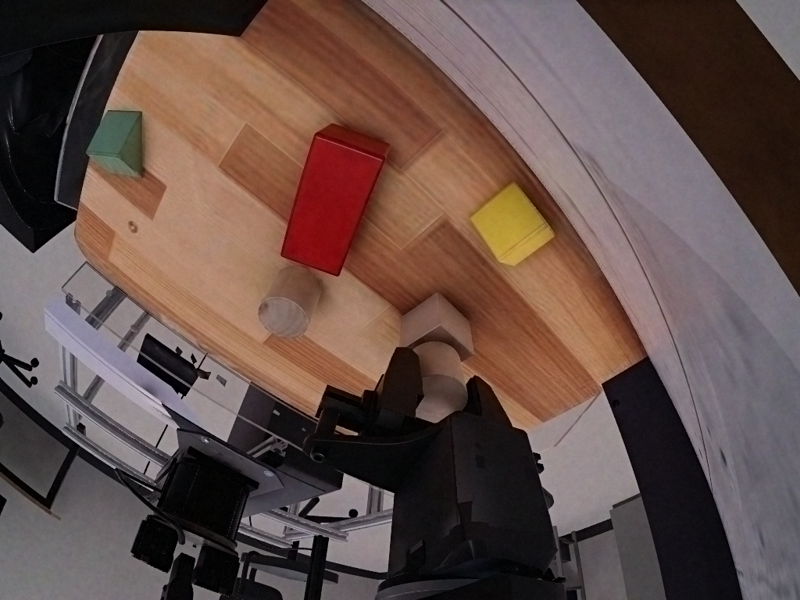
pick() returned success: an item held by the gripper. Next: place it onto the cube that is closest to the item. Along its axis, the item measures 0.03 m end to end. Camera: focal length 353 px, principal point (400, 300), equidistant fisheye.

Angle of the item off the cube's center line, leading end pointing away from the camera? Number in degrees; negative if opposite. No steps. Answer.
14

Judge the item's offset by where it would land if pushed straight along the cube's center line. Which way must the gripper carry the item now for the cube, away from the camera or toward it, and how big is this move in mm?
Toward the camera, 1.7 mm.
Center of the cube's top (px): (436, 353)
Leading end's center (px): (433, 364)
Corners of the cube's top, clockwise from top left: (397, 351), (440, 324), (475, 355), (433, 378)
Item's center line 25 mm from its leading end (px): (436, 393)
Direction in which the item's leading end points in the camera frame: [0.03, -0.39, 0.92]
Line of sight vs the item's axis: 33°
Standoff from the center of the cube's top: 6.5 mm
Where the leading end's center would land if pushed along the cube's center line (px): (433, 355)
